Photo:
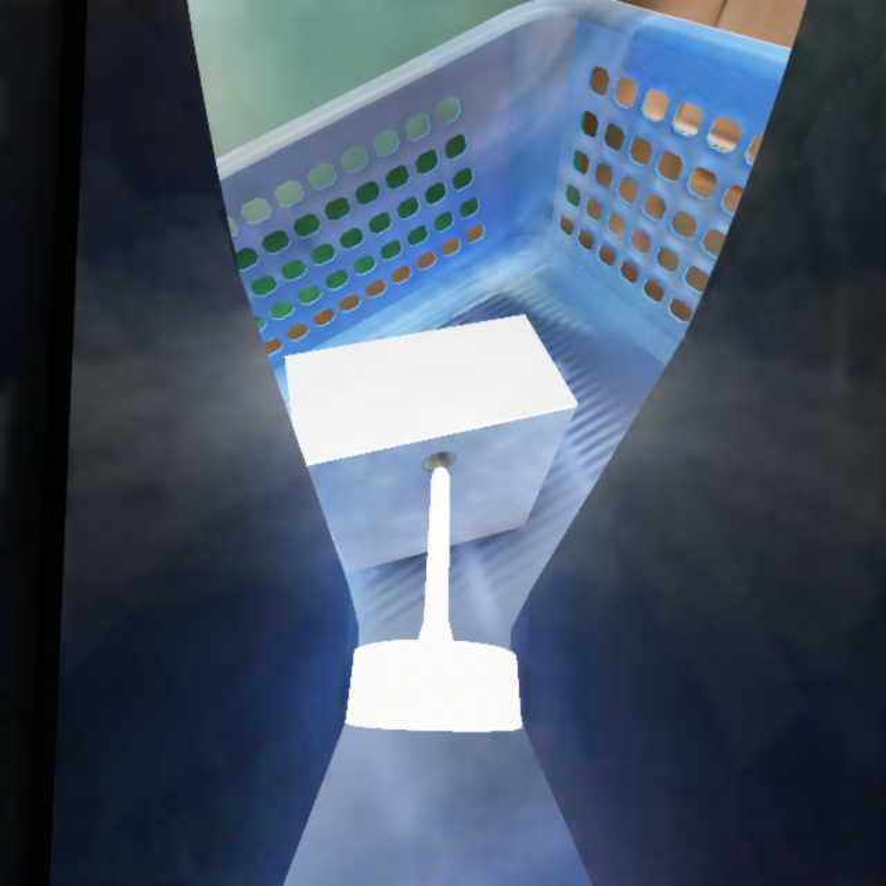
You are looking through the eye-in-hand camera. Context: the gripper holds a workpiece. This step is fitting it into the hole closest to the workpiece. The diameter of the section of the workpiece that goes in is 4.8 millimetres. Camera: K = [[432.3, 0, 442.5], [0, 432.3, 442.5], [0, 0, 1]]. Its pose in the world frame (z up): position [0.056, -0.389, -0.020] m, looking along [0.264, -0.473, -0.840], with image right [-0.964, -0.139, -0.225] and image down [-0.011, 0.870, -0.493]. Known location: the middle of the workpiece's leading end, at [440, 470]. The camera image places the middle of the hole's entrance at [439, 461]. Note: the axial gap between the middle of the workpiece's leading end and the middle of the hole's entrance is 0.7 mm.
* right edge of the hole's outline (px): [454, 456]
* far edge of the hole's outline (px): [441, 469]
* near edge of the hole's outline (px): [436, 453]
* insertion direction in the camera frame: [-0.28, -0.79, 0.54]
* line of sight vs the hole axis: 59°
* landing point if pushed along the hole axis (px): [440, 468]
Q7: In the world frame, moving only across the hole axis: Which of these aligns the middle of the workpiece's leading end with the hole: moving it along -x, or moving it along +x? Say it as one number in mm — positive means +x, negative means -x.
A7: -0.6
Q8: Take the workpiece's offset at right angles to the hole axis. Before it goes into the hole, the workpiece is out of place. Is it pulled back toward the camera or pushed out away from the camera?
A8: Pushed out
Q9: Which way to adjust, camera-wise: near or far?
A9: Near.
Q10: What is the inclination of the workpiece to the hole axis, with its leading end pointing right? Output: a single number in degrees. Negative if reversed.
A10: 17
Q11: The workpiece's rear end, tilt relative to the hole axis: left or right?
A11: left
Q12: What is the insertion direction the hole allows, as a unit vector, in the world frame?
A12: [0.42, -0.91, 0.00]
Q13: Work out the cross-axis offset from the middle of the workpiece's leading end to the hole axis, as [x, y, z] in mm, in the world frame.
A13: [-0.6, -0.3, 3.5]
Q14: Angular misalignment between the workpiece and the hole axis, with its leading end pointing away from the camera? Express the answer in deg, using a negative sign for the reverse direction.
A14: 4
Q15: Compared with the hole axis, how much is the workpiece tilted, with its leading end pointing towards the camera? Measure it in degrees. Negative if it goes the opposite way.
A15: -4
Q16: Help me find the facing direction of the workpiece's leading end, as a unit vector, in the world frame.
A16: [0.14, -0.99, -0.10]
